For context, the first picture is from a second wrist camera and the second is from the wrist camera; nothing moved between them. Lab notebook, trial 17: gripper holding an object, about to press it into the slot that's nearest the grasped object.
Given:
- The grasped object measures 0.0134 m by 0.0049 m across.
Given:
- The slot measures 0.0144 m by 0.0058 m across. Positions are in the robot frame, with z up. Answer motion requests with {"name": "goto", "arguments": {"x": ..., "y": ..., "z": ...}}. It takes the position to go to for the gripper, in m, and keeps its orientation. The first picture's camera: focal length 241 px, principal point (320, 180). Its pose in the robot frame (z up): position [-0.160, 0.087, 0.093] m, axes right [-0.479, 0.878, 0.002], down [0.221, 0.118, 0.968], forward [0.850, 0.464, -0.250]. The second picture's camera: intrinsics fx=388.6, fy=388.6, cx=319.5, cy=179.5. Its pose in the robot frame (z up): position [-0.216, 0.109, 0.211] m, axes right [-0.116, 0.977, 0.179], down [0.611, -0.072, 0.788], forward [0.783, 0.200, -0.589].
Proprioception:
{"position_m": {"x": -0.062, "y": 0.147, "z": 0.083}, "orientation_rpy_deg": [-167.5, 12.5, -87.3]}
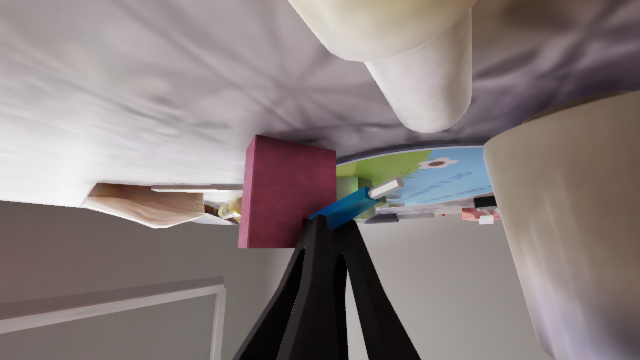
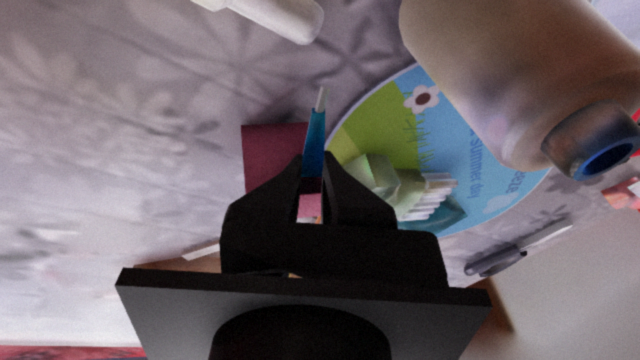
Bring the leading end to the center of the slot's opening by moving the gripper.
{"name": "goto", "arguments": {"x": -0.061, "y": 0.144, "z": 0.082}}
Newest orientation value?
[-167.5, 12.5, -87.3]
